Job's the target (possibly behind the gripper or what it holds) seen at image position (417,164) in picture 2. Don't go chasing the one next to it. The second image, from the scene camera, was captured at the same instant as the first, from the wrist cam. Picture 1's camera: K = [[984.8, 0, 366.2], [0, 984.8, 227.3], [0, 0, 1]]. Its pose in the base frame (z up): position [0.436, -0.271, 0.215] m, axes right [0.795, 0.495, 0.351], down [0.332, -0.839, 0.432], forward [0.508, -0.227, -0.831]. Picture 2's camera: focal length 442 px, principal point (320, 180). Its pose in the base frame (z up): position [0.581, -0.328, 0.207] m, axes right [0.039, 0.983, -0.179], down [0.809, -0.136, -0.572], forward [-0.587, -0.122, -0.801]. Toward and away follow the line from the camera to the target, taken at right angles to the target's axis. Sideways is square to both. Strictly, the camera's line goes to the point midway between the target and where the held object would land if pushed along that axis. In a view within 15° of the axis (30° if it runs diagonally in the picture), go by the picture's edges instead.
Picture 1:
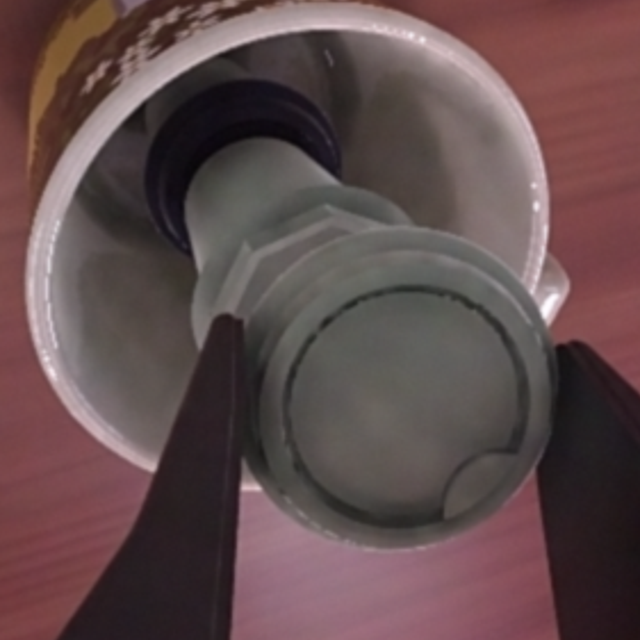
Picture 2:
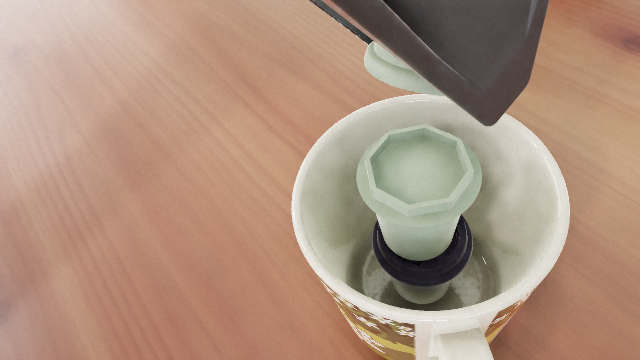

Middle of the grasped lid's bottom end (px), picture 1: (395, 388)
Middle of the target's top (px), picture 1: (325, 315)
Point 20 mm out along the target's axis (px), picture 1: (377, 397)
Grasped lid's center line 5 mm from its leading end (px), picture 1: (404, 402)
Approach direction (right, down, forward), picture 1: [-0.35, -0.43, 0.83]
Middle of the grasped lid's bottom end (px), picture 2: (440, 64)
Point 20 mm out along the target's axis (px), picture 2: (417, 115)
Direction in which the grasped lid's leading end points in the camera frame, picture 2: [0.01, 0.82, 0.57]
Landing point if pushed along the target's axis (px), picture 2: (436, 144)
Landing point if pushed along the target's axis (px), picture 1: (313, 263)
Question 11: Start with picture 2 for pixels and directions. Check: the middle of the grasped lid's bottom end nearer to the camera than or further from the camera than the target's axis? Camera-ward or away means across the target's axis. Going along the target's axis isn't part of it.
Further
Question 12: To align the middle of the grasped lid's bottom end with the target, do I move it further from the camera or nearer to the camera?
Nearer
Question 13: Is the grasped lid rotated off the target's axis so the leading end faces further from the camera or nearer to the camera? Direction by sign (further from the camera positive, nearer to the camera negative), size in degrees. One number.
-20.8
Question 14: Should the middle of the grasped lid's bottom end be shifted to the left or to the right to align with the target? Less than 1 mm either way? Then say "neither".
Left
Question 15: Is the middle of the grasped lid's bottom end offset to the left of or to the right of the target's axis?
Right
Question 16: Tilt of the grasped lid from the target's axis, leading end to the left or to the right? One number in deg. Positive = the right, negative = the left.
-6.1
